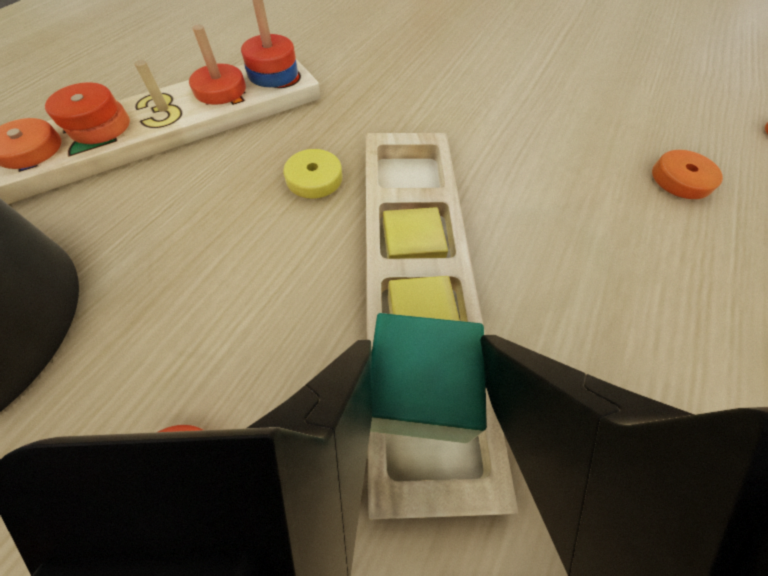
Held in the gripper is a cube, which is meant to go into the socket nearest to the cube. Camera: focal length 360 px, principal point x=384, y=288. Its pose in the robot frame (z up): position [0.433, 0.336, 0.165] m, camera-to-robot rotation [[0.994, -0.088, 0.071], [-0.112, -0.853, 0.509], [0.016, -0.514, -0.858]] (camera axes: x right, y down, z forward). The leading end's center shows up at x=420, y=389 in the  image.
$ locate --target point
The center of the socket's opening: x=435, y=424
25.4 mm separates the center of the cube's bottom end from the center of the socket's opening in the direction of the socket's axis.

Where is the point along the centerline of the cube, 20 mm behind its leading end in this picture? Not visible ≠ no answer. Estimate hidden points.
x=426, y=370
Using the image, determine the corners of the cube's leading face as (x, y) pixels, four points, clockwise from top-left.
x=378, y=341, x=468, y=351, x=469, y=444, x=366, y=431
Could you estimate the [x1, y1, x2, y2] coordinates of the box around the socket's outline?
[383, 374, 493, 482]
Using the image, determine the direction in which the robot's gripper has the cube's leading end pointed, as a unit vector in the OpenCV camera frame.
[0.00, 0.52, 0.86]
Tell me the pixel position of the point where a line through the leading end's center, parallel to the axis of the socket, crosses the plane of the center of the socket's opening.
x=414, y=406
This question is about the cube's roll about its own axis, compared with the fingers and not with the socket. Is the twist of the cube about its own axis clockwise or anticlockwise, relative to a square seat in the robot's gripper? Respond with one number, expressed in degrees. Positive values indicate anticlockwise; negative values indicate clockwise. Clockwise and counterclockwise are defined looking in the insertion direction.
-9
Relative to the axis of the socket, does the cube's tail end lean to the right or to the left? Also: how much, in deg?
Left, 1°
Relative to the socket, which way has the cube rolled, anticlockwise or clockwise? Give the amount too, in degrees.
Clockwise, 8°
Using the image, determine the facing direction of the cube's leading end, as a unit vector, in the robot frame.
[0.02, -0.01, -1.00]
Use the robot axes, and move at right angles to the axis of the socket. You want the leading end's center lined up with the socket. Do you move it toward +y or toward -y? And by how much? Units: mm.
-y, 8.0 mm
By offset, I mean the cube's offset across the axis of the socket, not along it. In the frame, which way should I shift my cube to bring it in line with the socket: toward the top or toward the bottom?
bottom
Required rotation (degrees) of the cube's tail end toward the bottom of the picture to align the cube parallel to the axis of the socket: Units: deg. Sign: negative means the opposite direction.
0
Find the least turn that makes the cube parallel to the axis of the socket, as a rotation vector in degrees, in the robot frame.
[0, 1, 0]
